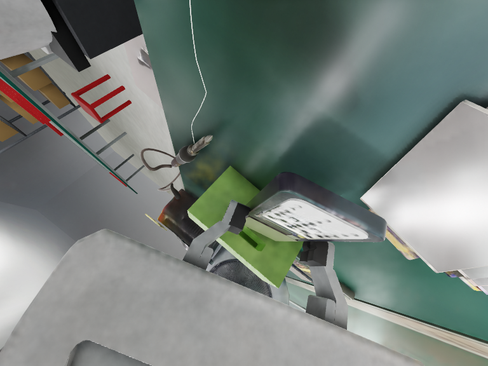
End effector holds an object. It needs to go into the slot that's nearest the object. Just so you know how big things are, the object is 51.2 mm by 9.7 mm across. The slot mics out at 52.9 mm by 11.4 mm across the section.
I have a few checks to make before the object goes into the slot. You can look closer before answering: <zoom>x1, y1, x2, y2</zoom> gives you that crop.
<zoom>210, 100, 430, 320</zoom>
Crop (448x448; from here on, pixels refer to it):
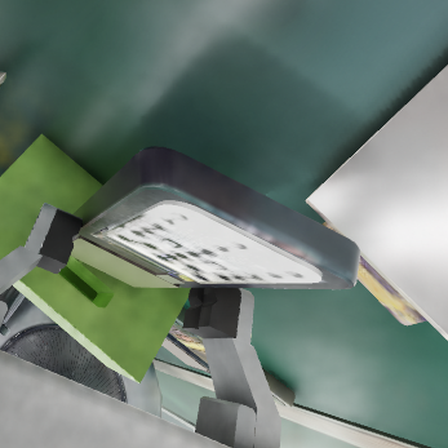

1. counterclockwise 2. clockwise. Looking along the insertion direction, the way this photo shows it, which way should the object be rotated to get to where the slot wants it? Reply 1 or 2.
2

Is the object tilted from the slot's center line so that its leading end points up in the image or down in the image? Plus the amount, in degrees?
up, 0.4 degrees

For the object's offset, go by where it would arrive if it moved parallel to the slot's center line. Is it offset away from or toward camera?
Away

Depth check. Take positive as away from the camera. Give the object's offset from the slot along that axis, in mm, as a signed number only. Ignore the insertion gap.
+14

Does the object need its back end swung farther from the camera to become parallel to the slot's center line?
yes

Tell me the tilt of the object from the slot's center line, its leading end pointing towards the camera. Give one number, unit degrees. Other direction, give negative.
-3.8

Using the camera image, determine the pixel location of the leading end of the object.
(94, 259)

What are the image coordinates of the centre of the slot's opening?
(70, 268)

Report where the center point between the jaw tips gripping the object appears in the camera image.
(142, 247)

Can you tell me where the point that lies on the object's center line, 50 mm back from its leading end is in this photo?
(125, 250)

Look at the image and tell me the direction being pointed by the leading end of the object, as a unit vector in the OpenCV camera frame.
[-0.18, 0.30, 0.94]

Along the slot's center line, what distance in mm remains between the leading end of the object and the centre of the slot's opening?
Can't tell exactly when looking along the axis: roughly 0 to 18 mm. A side view would help.

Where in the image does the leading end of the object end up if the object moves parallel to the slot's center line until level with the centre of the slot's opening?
(93, 259)
